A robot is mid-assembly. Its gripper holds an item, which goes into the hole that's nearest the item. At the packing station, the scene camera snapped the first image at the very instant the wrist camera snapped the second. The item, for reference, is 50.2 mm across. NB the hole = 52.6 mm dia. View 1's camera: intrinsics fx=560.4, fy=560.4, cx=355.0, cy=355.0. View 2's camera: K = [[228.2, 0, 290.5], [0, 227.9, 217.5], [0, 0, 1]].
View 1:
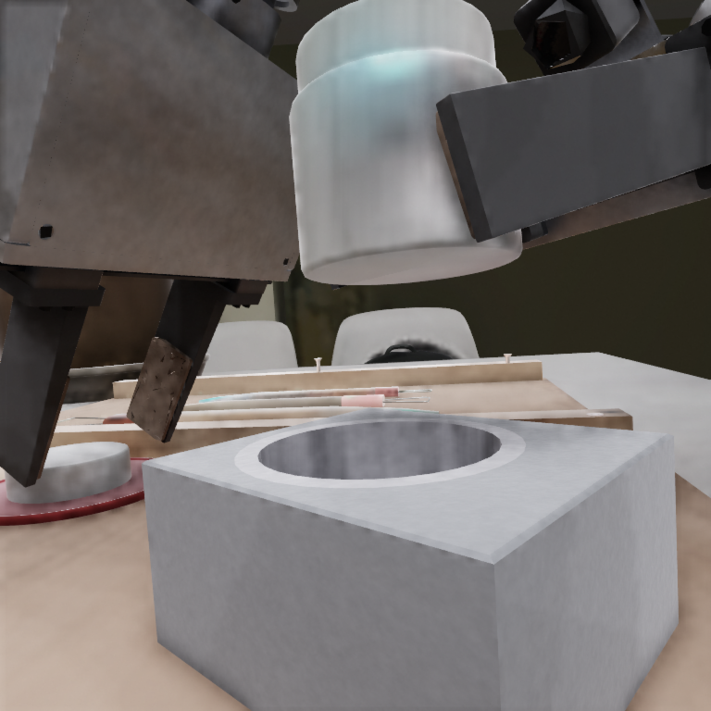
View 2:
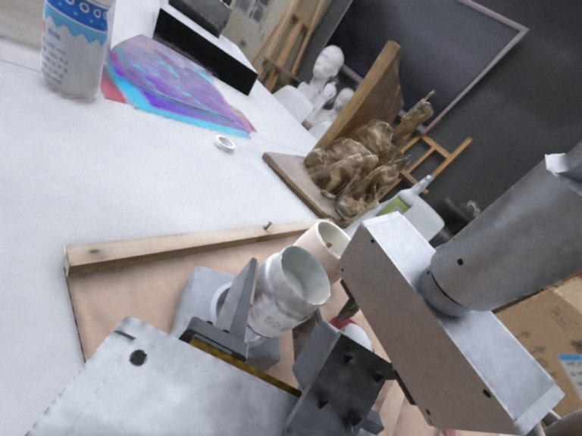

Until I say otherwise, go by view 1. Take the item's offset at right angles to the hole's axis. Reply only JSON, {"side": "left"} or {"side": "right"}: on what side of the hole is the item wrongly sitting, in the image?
{"side": "right"}
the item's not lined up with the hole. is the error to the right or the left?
to the right
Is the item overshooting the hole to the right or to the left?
right
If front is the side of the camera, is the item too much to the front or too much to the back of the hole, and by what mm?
Too much to the back, 10 mm.
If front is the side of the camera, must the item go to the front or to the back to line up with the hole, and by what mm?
To the front, 10 mm.
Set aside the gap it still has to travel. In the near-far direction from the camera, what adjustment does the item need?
Move it nearer the camera.
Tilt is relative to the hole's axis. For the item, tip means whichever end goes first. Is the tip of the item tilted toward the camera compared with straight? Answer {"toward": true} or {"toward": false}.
{"toward": true}
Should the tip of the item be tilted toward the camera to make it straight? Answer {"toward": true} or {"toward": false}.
{"toward": false}
